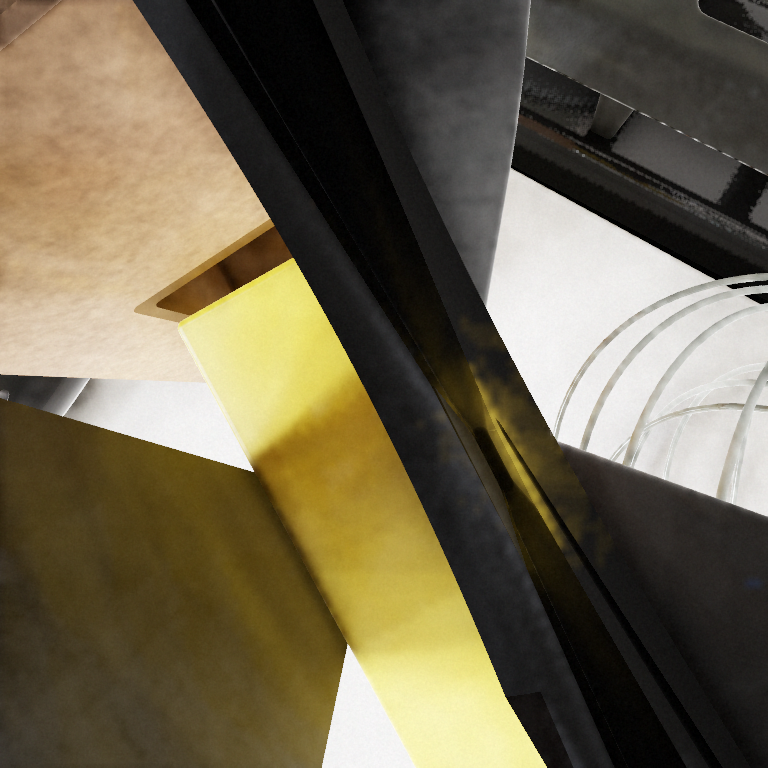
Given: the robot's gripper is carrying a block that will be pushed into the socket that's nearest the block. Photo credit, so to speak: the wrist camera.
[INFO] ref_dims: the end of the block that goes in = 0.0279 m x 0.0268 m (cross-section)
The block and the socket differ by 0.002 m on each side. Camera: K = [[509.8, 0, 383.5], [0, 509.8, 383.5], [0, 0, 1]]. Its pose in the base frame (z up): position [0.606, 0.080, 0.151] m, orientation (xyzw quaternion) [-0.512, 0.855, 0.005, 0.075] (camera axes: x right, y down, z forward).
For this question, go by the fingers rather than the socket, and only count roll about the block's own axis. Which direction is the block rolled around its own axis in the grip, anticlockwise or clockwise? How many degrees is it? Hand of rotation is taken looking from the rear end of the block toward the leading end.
anticlockwise, 0.3°
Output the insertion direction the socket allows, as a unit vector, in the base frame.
[1.00, 0.00, 0.00]
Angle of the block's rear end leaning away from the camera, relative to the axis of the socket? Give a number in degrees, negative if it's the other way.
11.4
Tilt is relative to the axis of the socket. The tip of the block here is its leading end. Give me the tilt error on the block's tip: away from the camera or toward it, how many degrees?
Toward the camera, 11.4°
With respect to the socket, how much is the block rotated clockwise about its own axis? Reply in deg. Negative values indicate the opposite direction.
-0.3
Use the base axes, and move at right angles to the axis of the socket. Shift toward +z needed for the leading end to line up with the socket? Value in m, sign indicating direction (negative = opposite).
-0.0045
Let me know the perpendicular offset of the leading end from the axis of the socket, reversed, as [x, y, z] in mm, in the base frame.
[0.0, 0.3, -4.5]
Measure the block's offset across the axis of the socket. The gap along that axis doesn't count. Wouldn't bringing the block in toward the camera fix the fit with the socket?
No
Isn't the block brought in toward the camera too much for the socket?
Yes
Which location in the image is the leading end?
x=290, y=280
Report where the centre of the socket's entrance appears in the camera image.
x=289, y=272
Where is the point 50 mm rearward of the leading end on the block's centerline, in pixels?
x=433, y=558
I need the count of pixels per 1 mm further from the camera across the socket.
2.4
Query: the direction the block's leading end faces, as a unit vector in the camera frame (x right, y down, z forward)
[-0.45, -0.89, -0.08]
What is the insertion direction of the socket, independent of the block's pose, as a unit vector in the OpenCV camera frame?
[-0.46, -0.88, 0.12]
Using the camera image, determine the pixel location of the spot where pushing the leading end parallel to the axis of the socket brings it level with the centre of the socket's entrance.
x=281, y=263
